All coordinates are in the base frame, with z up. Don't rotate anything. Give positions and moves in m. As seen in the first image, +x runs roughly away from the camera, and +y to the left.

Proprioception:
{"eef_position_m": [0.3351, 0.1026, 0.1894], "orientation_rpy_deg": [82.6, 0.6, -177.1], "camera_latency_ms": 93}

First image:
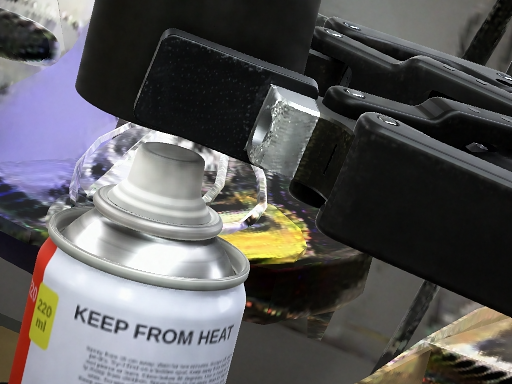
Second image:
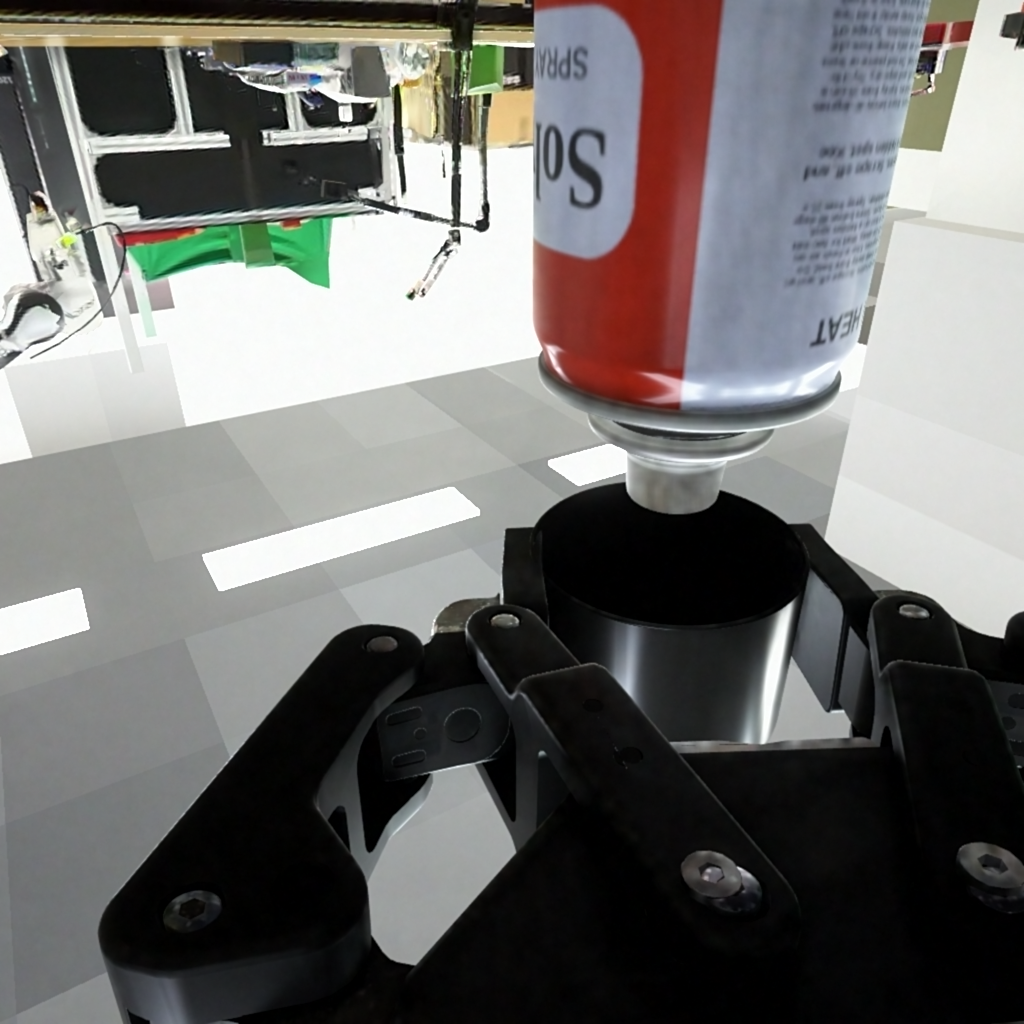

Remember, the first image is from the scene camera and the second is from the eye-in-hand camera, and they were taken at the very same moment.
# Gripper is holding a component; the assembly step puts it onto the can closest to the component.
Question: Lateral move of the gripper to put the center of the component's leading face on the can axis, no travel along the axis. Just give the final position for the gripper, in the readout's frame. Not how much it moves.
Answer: [0.3350, 0.1026, 0.1894]
